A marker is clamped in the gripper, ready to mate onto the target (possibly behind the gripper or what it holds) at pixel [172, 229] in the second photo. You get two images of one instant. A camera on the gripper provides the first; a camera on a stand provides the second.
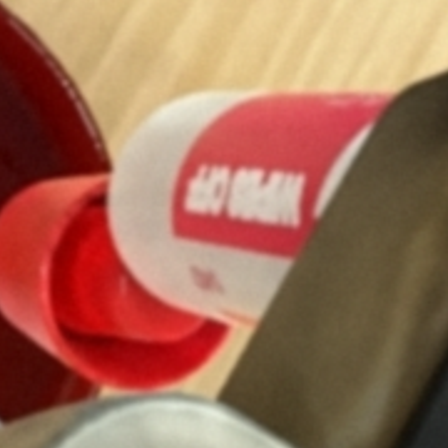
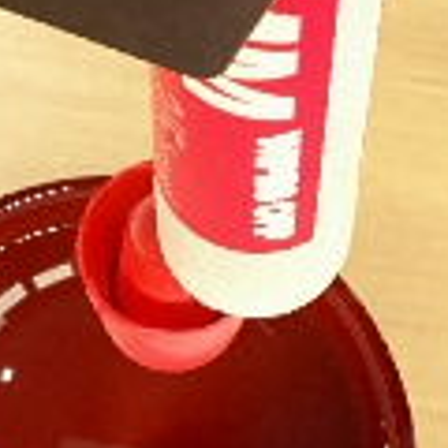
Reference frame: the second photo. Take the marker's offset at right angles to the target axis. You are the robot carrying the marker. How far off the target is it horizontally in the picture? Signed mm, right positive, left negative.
+7.7 mm
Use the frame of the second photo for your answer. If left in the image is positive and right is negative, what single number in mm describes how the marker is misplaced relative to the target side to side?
-7.7 mm
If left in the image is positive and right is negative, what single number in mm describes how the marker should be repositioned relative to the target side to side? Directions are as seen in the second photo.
+7.7 mm
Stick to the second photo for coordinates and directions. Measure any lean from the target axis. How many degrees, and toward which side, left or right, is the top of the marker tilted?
2 degrees, left
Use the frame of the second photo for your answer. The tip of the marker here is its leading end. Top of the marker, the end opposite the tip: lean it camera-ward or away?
Camera-ward
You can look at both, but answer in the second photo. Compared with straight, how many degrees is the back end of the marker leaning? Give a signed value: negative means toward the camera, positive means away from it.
+4°
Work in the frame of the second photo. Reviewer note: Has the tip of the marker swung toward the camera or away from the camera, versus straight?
The tip has swung 4° toward the camera.
